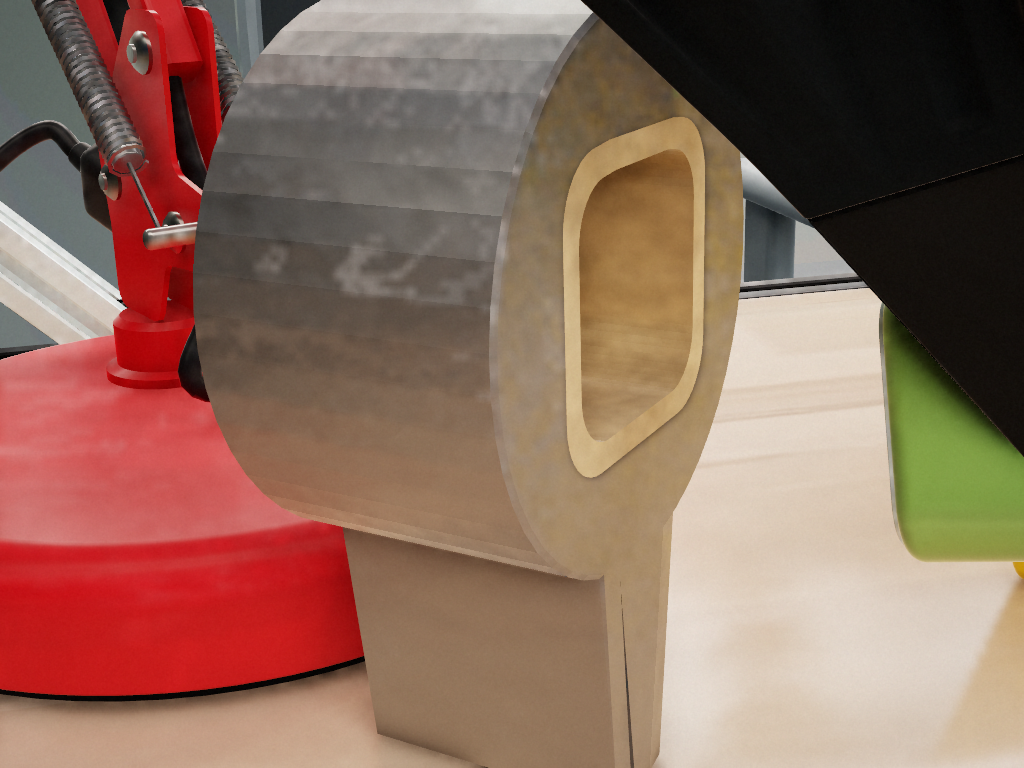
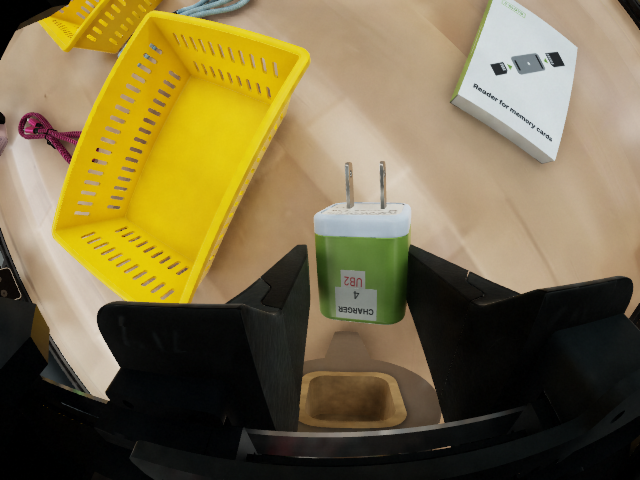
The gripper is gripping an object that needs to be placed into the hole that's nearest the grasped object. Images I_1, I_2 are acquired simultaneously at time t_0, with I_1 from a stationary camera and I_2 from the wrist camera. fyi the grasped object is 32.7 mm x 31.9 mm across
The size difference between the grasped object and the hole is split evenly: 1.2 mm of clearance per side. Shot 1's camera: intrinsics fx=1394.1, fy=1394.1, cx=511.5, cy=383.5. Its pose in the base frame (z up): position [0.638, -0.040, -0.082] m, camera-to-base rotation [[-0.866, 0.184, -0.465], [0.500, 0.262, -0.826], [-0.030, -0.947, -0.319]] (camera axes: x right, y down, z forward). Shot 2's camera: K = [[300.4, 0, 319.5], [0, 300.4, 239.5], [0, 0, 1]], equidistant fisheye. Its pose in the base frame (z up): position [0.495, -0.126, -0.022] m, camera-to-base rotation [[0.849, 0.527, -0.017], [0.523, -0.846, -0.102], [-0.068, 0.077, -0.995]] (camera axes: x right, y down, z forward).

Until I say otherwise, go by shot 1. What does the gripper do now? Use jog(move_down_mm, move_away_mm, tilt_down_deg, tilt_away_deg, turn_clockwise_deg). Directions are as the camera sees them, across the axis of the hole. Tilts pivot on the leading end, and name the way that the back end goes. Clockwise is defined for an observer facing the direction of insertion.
jog(-11.0, 1.7, 12, 0, -16)
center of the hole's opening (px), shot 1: (641, 292)
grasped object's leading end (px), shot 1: (914, 416)
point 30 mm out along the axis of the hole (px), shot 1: (869, 317)
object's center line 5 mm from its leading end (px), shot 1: (958, 414)
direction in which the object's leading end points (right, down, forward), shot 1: [-0.88, 0.07, 0.47]
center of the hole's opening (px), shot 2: (349, 396)
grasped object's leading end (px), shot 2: (366, 305)
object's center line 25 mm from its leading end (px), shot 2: (365, 245)
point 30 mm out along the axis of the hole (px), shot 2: (354, 330)
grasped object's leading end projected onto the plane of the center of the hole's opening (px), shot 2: (360, 384)
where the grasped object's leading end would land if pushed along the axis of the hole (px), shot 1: (625, 375)
